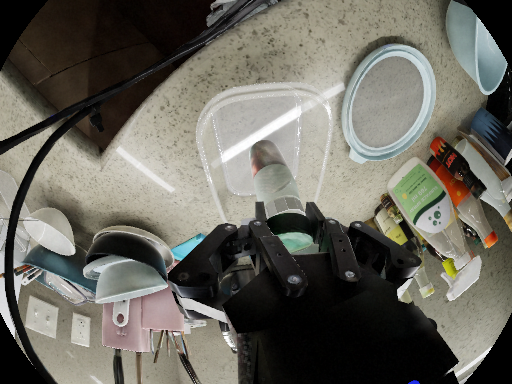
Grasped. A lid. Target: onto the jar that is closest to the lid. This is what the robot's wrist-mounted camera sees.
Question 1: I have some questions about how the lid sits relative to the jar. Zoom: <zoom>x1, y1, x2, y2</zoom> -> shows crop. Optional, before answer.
<zoom>230, 190, 330, 290</zoom>
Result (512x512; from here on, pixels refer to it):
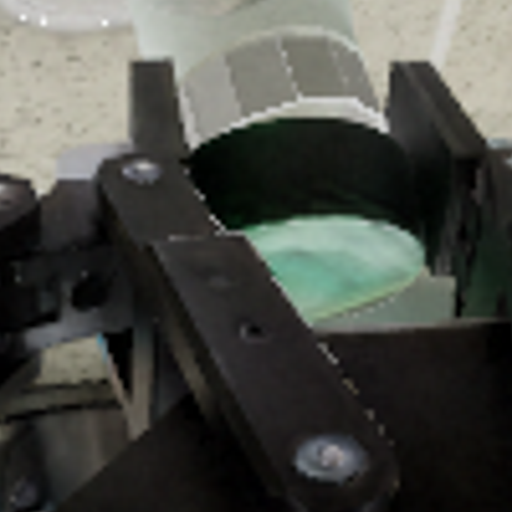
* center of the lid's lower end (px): (288, 185)
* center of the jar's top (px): (290, 163)
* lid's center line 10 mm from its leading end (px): (294, 238)
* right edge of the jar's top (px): (389, 130)
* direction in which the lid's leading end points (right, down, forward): [-0.01, -0.76, 0.65]
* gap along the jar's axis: 6.0 mm
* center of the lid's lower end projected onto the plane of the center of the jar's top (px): (279, 156)

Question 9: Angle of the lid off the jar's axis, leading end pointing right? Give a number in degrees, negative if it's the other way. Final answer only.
9

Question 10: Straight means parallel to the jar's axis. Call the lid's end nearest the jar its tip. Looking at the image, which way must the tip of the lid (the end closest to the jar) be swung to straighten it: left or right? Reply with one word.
left

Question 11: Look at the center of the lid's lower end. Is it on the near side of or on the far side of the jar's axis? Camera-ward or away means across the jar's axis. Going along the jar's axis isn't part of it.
near side
